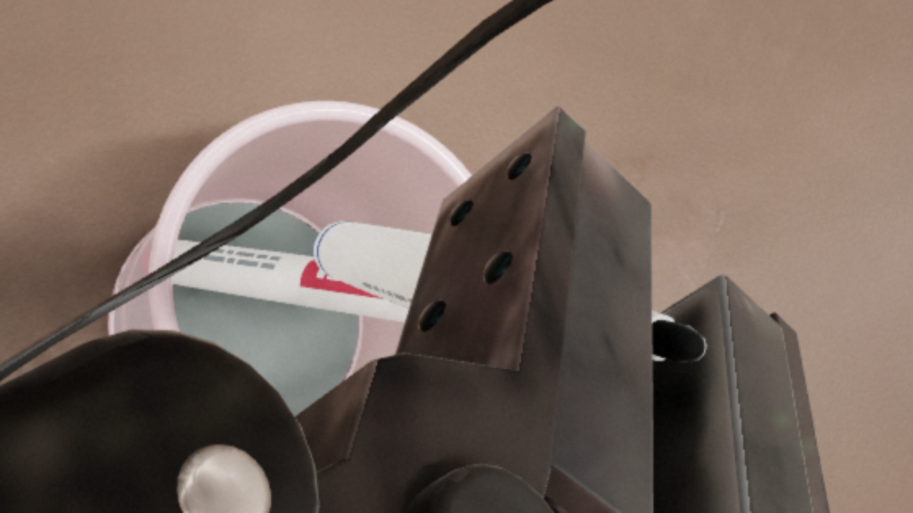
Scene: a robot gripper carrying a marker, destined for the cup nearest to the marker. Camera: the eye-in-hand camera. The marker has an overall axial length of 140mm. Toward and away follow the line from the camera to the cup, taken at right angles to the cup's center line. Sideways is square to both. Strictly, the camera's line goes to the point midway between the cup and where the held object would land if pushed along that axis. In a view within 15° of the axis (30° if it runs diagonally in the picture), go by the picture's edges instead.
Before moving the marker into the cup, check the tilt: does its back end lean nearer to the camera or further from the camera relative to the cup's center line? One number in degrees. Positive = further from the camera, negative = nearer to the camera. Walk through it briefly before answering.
Leading end at (336, 248)
50 mm back along its center line: (406, 267)
If it were straight, that would be at (423, 205)
The difference has a component of 37.3 px nearer to the camera
At about 4.8 px/mm, that's 37.3 / 4.8 = 7.8 mm
Its back end leans asin(7.8 / 50) = 9° that way, so its leading end points further from the camera
Final answer: -9
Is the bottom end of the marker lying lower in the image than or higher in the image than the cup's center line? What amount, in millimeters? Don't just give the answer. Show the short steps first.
Leading end at (336, 248), cup at (351, 280)
Gap along the axis ≈ 1.4 mm
Pushed straight in, it lands at (334, 249)
Its miss has a component of 34.7 px toward the top of the picture
Scale that way ≈ 4.23 px/mm
Offset = 34.7 / 4.23 = 8.2 mm
Final answer: 8.2 mm higher
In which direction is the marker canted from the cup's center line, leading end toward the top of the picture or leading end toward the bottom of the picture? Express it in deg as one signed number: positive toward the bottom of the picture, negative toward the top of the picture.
-11
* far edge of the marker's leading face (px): (358, 239)
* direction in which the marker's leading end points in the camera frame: [-0.45, -0.05, 0.89]
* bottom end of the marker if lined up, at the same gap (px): (353, 279)
